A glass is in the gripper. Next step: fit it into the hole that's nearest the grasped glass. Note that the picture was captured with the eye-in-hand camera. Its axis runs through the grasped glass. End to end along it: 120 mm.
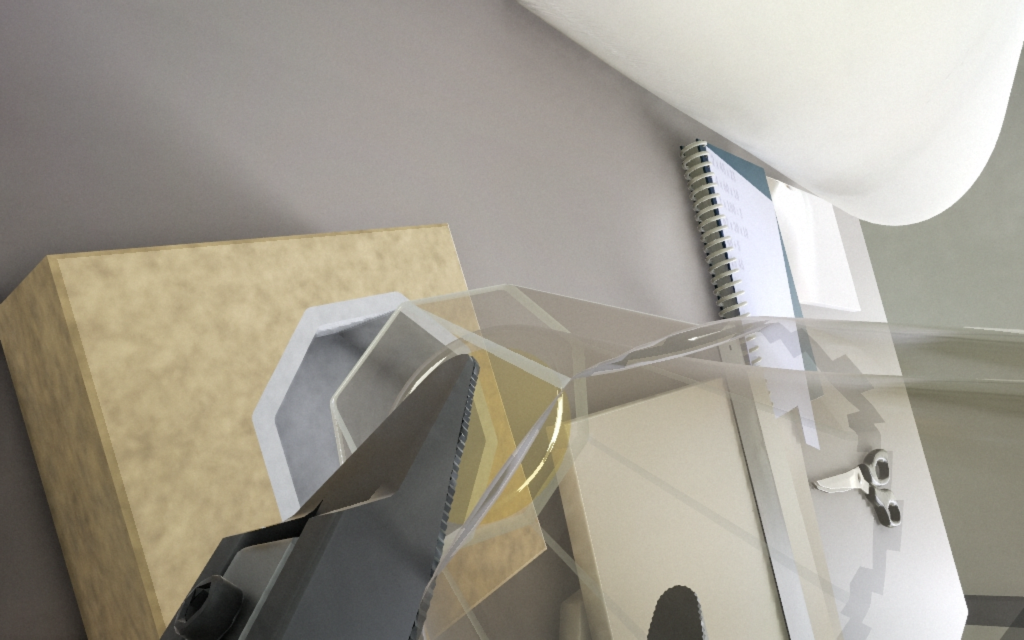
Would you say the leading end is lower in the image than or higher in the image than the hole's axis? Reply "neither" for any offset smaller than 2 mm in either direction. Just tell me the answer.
neither
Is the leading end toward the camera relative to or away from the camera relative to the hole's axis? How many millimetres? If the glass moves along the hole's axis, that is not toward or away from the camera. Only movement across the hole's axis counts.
Toward, 4.0 mm
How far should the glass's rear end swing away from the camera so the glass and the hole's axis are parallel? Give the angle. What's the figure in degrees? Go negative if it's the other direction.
26
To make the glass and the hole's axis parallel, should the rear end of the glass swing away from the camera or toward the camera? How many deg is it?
Away, 26°
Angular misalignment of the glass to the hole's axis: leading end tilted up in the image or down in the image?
Up
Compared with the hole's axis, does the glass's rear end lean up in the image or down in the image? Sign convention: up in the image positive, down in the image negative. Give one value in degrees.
-23
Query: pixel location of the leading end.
(468, 418)
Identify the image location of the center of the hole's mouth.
(395, 431)
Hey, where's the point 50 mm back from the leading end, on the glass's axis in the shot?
(587, 521)
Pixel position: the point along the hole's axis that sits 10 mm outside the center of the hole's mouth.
(420, 426)
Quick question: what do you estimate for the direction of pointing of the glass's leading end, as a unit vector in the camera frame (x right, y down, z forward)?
[-0.43, -0.19, 0.88]
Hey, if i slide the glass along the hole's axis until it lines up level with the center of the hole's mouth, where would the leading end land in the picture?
(383, 435)
